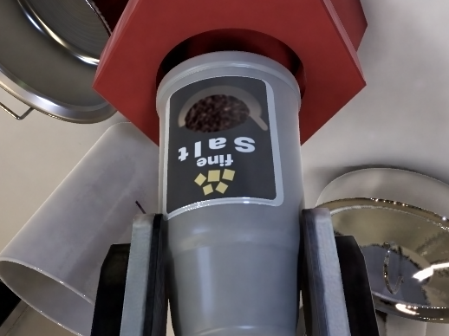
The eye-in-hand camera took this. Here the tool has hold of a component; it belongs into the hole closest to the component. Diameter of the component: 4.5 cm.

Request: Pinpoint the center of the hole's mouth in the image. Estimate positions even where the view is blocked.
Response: (231, 87)

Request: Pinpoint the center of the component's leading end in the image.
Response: (228, 96)

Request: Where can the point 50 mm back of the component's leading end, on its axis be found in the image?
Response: (233, 253)

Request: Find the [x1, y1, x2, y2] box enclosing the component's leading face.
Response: [157, 48, 299, 133]

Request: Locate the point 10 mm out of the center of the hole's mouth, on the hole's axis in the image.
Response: (232, 110)

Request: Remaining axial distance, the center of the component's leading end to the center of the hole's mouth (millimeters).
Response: 4 mm

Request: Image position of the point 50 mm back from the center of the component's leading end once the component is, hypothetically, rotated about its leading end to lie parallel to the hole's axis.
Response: (231, 243)

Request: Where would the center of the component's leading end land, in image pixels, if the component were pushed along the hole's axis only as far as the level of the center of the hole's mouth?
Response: (228, 86)

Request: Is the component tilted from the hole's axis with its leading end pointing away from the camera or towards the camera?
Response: Towards

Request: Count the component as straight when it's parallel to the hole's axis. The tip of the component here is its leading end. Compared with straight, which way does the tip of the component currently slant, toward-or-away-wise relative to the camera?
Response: Toward the camera
